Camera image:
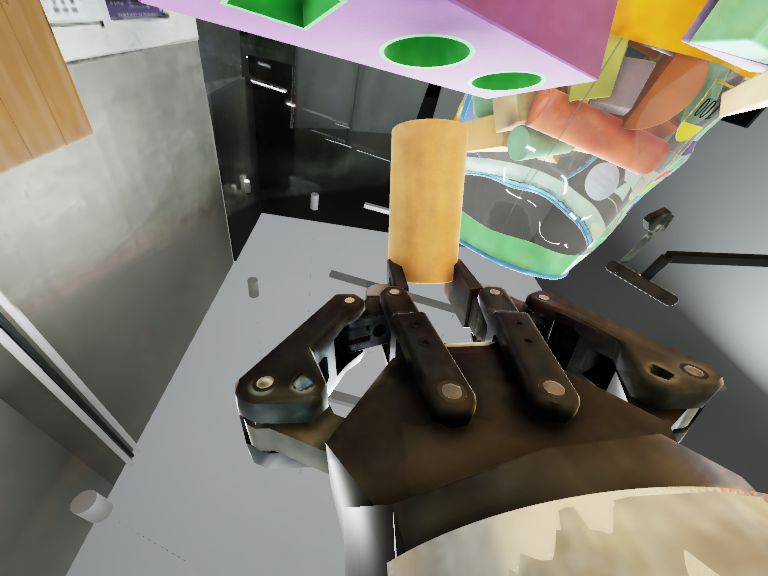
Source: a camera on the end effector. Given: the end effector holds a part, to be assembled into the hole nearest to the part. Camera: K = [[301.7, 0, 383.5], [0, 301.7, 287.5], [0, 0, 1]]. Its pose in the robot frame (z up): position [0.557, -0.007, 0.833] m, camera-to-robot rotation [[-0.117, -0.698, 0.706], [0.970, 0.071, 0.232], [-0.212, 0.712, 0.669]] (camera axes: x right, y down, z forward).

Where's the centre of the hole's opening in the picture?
(426, 53)
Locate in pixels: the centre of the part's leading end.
(429, 129)
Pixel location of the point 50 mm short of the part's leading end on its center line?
(424, 231)
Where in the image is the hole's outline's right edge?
(469, 53)
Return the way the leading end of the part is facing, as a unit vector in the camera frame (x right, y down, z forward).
[0.02, -0.97, -0.23]
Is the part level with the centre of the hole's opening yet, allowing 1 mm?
No
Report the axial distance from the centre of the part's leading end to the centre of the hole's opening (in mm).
33.1 mm
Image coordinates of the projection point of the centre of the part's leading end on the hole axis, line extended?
(421, 131)
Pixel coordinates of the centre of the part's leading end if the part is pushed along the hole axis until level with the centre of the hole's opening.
(435, 49)
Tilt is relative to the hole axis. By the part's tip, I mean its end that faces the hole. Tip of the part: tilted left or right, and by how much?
Left by 2°
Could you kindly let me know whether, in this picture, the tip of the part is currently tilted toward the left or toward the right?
The tip is tilted toward the left.
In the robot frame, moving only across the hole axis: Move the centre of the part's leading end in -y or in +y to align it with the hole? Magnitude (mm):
-y, 2.4 mm
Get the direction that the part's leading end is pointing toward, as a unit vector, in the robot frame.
[0.52, -0.10, -0.85]
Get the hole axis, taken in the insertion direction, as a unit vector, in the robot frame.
[0.39, -0.12, -0.91]
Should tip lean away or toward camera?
toward
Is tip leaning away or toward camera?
away
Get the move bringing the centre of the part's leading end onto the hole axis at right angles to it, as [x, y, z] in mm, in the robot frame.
[5.9, -2.4, 2.8]
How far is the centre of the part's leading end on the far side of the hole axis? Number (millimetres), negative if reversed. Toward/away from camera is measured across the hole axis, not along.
-5.5
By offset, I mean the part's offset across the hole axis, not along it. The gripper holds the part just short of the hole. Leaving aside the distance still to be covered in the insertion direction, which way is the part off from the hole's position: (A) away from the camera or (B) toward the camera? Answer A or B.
B
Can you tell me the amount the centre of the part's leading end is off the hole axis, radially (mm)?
6.9 mm
